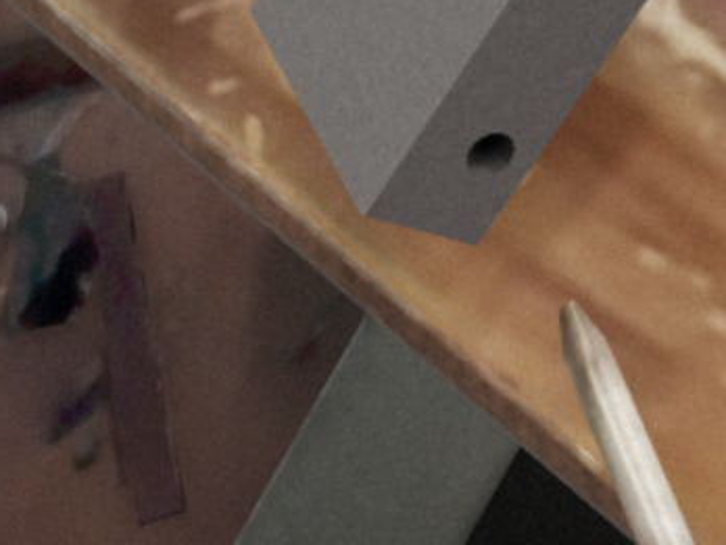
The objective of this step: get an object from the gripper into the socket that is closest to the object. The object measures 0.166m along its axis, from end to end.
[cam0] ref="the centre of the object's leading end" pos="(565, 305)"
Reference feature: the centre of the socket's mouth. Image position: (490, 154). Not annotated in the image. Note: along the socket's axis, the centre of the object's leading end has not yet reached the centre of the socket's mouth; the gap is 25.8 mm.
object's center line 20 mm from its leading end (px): (639, 482)
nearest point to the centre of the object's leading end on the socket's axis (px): (586, 302)
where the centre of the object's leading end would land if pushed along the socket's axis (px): (470, 156)
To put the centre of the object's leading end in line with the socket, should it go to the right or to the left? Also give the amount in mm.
right, 1.9 mm
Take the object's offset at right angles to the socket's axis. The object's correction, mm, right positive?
1.9 mm
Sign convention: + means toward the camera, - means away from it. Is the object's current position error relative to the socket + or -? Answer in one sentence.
The error is +.
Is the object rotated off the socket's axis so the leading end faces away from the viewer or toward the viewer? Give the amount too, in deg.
toward, 17 deg
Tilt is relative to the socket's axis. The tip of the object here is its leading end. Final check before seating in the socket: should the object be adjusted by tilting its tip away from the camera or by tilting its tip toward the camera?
It should be adjusted by tilting its tip 17° away from the camera.
